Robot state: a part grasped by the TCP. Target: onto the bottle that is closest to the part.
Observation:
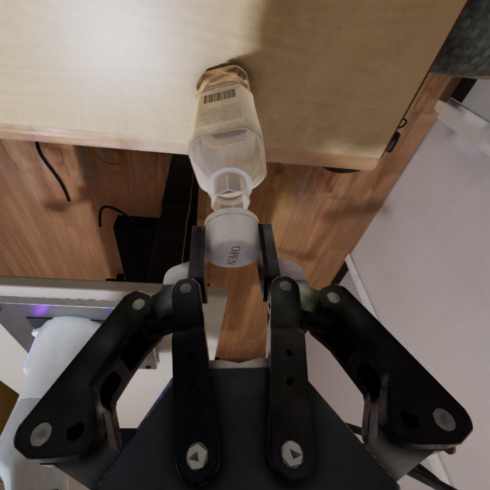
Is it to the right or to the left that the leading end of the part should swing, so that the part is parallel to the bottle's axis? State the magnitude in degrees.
0°

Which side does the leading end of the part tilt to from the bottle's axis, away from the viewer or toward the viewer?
toward

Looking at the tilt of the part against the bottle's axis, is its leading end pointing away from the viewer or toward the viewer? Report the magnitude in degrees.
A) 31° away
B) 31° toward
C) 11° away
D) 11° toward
D

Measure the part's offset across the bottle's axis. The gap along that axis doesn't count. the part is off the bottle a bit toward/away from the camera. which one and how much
toward, 7.0 mm

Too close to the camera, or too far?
Too close.

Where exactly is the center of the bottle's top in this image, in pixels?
x=230, y=204

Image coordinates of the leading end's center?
x=231, y=224

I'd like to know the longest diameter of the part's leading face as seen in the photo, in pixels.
54

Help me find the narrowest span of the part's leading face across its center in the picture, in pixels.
32

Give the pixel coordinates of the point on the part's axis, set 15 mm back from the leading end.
x=232, y=246

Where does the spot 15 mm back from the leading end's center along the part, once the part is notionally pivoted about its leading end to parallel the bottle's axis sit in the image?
x=232, y=243

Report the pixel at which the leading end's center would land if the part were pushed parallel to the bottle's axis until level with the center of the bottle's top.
x=230, y=196
